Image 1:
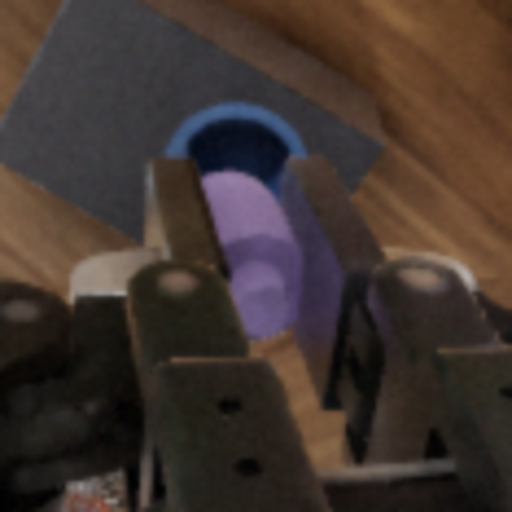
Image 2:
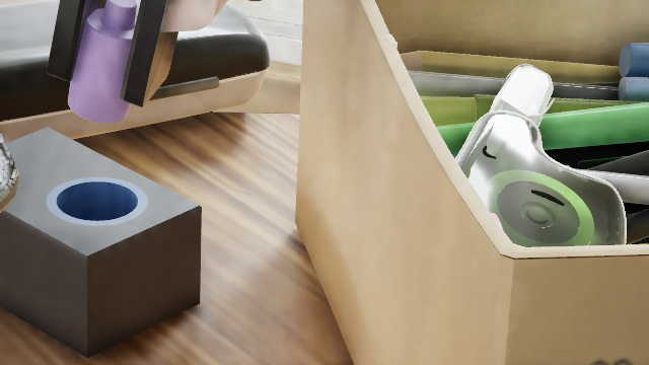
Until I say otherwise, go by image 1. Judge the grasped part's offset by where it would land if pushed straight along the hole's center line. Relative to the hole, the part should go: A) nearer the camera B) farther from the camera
B

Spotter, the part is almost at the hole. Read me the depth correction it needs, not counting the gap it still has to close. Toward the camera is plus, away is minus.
-3.1 mm

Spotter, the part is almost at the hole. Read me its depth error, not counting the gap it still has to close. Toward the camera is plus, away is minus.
+3.1 mm

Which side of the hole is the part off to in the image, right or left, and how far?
Left, 1.0 mm

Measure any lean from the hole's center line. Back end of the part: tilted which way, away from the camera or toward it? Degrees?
Toward the camera, 2°

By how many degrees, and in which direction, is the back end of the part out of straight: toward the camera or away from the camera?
2°, toward the camera

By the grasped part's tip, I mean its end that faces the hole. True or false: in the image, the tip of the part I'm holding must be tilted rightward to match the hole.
True

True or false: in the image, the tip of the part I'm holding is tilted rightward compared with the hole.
False
